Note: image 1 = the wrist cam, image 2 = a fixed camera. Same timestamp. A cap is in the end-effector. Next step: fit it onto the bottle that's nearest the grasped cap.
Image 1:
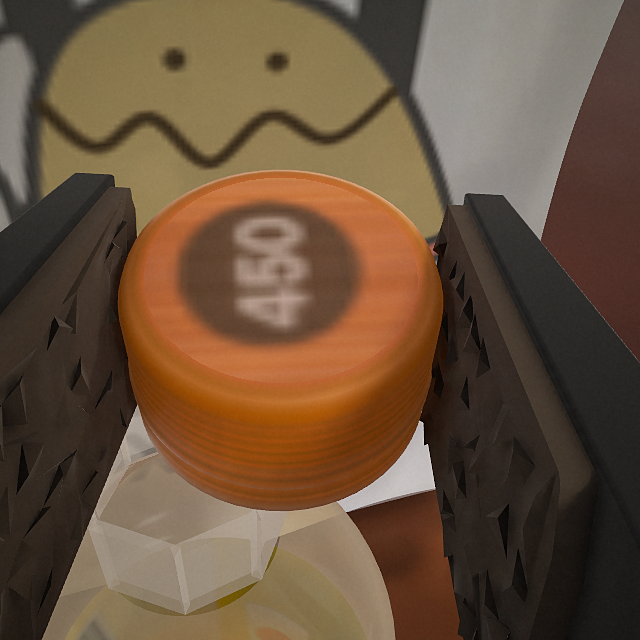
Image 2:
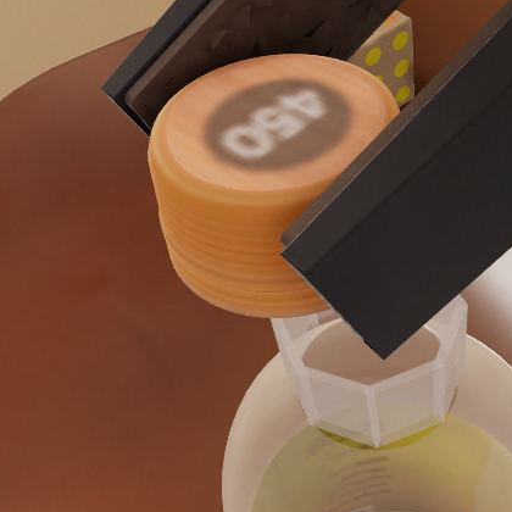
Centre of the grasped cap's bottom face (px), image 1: (282, 380)
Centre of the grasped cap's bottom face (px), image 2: (282, 230)
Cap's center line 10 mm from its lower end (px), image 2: (276, 174)
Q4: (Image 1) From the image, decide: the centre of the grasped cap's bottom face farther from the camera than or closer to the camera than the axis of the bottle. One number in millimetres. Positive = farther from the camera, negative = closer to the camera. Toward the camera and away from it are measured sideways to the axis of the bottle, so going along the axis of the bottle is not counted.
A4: 1.6
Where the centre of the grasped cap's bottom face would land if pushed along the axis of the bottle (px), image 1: (281, 434)
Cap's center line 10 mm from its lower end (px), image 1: (282, 326)
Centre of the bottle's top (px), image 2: (365, 311)
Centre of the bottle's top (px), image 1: (179, 452)
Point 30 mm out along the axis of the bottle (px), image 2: (345, 150)
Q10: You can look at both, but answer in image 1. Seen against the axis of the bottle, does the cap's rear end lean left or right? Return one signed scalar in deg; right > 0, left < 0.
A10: -1.4
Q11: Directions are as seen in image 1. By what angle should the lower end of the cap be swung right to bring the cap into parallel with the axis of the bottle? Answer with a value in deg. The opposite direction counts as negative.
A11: -1.4
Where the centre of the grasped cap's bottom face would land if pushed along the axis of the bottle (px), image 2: (293, 277)
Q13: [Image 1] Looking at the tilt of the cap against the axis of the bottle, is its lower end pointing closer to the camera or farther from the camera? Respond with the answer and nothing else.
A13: Farther
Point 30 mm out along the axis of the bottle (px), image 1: (151, 267)
